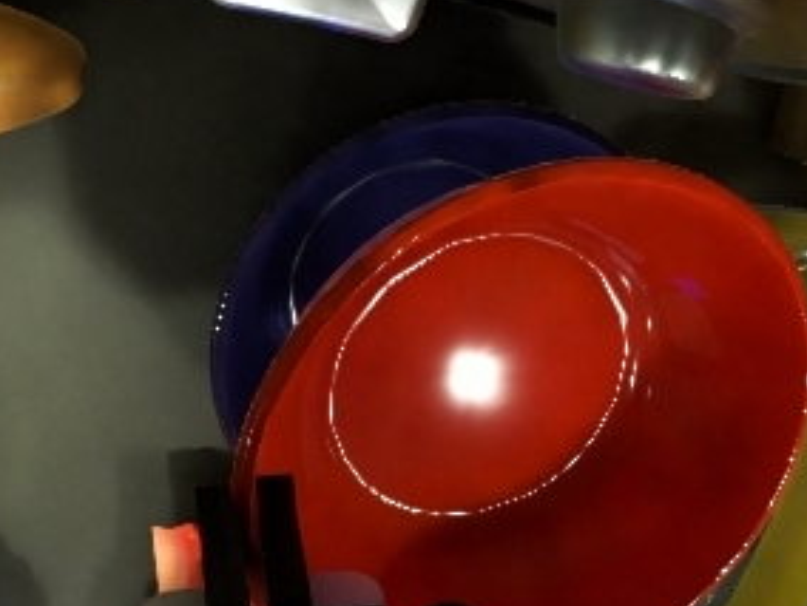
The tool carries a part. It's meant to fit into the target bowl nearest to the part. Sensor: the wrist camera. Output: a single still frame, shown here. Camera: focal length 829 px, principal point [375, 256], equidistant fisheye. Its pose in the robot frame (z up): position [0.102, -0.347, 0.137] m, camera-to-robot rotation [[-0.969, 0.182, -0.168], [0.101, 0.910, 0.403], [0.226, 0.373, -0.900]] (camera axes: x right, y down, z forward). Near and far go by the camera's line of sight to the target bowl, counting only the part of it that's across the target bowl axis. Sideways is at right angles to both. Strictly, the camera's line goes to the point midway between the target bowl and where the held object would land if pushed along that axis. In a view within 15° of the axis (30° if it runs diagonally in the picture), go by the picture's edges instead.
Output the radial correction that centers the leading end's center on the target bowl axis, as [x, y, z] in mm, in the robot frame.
[-0.3, 0.4, 0.0]
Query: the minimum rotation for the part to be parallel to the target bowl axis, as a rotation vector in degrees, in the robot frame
[-2, 1, 0]
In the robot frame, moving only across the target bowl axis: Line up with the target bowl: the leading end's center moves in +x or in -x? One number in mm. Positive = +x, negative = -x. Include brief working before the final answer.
Move right ≈ 0.1 mm, along [-0.90, -0.44, 0.00]
Move away from the camera ≈ 0.5 mm, along [-0.44, 0.90, 0.00]
x: 0.1 × -0.9 + 0.5 × -0.44 = -0.3 mm
Answer: -0.3
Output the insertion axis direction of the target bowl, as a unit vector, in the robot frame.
[0.00, 0.00, -1.00]
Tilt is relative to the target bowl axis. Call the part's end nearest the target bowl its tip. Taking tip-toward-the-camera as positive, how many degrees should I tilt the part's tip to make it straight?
2 degrees
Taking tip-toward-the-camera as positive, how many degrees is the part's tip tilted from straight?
-2 degrees
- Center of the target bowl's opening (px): [468, 356]
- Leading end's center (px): [486, 383]
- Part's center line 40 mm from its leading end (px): [551, 466]
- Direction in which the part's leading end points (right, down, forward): [-0.25, -0.33, 0.91]
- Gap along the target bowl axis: 15.5 mm
